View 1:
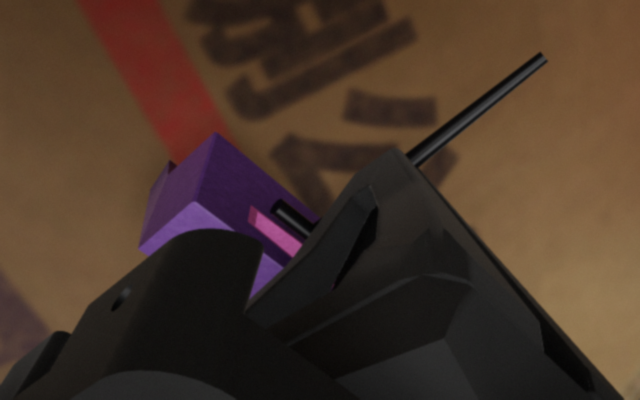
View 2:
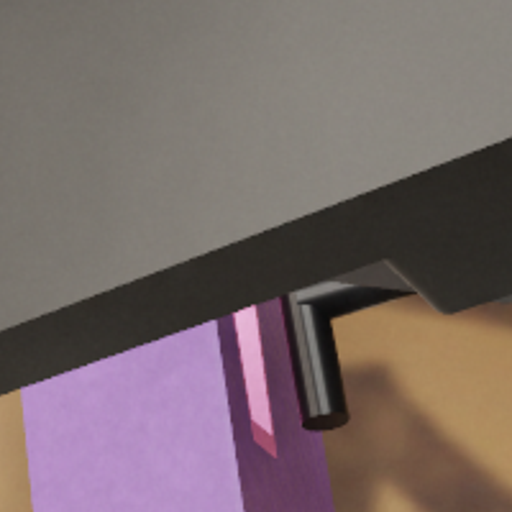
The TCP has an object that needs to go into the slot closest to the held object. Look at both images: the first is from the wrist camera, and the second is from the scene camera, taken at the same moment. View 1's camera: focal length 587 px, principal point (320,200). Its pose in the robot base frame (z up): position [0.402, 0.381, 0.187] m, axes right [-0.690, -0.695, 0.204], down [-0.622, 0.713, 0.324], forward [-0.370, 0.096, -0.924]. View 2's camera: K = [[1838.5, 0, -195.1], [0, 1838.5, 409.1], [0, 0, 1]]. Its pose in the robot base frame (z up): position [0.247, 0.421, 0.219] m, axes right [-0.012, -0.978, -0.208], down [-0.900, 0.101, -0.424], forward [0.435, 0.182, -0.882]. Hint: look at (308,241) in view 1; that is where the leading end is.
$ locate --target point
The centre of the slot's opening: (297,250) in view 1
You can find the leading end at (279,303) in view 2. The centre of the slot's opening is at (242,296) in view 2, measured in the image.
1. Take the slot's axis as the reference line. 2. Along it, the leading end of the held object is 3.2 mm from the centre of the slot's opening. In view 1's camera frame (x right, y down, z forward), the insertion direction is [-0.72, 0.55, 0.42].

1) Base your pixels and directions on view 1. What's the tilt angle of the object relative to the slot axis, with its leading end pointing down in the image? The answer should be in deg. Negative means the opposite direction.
2

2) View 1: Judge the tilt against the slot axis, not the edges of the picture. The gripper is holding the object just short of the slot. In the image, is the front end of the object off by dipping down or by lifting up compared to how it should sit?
down

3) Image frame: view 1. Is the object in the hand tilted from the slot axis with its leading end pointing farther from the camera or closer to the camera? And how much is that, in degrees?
1° closer

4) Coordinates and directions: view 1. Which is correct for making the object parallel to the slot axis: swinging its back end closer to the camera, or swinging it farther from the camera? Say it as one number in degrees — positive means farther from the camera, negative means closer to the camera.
-1

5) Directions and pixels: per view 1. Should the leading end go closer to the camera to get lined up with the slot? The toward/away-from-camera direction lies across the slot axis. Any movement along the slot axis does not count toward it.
Yes

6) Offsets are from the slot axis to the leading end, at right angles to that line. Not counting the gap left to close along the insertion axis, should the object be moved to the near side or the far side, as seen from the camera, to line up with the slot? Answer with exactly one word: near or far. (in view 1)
near
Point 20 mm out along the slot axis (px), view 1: (353,209)
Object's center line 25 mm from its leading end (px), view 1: (379,186)
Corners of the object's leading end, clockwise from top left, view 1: (270,206), (344,264), (345,275), (269,216)
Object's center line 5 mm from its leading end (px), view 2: (327,290)
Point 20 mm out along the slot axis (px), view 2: (436,240)
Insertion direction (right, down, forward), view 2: [-0.84, 0.25, 0.48]
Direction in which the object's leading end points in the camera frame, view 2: [-0.86, 0.25, 0.45]
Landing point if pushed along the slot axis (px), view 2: (250,311)
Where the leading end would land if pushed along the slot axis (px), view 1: (300,248)
